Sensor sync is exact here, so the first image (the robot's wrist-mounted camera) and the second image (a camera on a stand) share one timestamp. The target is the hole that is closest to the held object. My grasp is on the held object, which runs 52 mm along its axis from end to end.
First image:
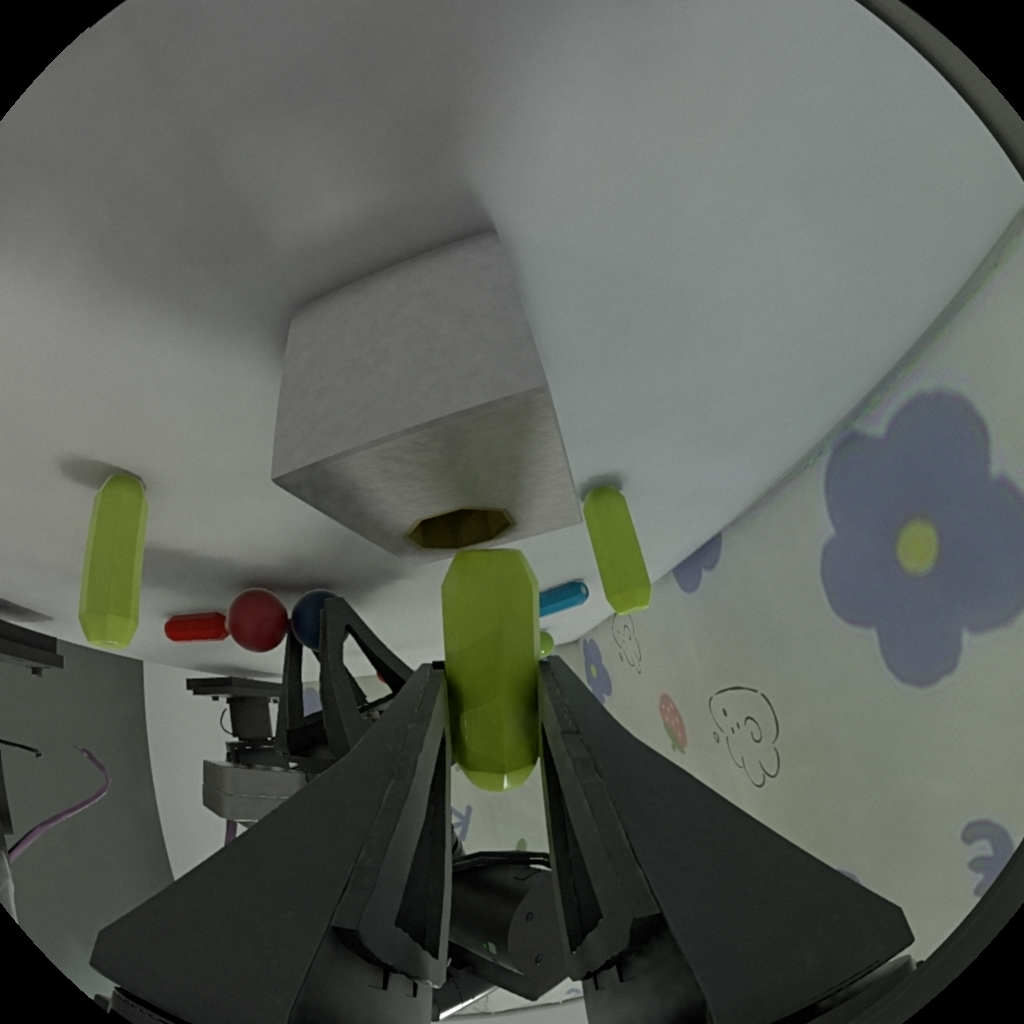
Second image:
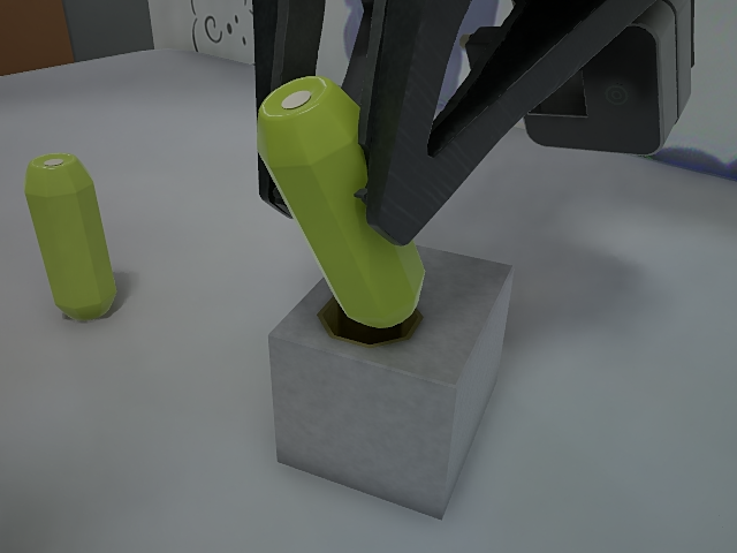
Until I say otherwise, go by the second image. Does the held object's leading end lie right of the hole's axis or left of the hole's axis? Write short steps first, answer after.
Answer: Leading end at [388, 305], hole at [370, 315]
Gap along the axis ≈ 5.1 mm
Pushed straight in, it lands at [388, 324]
Its miss has a component of 18.3 px right
Scale that way ≈ 4.49 px/mm
Offset = 18.3 / 4.49 = 4.1 mm
Answer: Right
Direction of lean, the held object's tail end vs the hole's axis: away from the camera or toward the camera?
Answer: Toward
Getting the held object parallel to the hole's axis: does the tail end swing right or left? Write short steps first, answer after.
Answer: Leading end at [388, 305]
50 mm back along its center line: [299, 107]
If it were straight, that would be at [399, 69]
The difference has a component of 95.5 px left
At about 5.82 px/mm, that's 95.5 / 5.82 = 16.4 mm
Its tail end leans asin(16.4 / 50) = 19° that way, so its leading end points right
Answer: Right
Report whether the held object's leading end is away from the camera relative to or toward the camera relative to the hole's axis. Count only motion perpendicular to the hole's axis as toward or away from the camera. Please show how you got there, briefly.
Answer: The second image: leading end at [388, 305], hole at [370, 315]
The first image: leading end at [489, 550], hole at [459, 530]
Let g be the gap along the axis, d the offset away from the second image's camera, and s the offset to the right in the second image
s ≈ 4.1 mm
In the second image it looks 2.3 mm out along the axis: 0.83 g + 0.56 d - 0.01 s = 2.3
In the first image it looks 4.8 mm out along the axis: 0.93 g - 0.29 d - 0.22 s = 4.8
Solving: g = 5.1 mm, d = -3.4 mm
Answer: Toward
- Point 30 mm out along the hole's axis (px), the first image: [485, 677]
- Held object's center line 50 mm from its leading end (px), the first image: [498, 769]
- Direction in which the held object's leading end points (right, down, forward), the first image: [-0.03, -1.00, 0.03]
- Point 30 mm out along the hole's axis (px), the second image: [373, 192]
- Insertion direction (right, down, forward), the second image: [-0.02, 0.86, 0.51]
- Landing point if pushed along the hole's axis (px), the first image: [484, 527]
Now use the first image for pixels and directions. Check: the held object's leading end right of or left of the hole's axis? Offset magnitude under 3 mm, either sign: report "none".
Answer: Right
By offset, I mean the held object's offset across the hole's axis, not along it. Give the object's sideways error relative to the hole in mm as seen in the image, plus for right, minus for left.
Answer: +5.2 mm
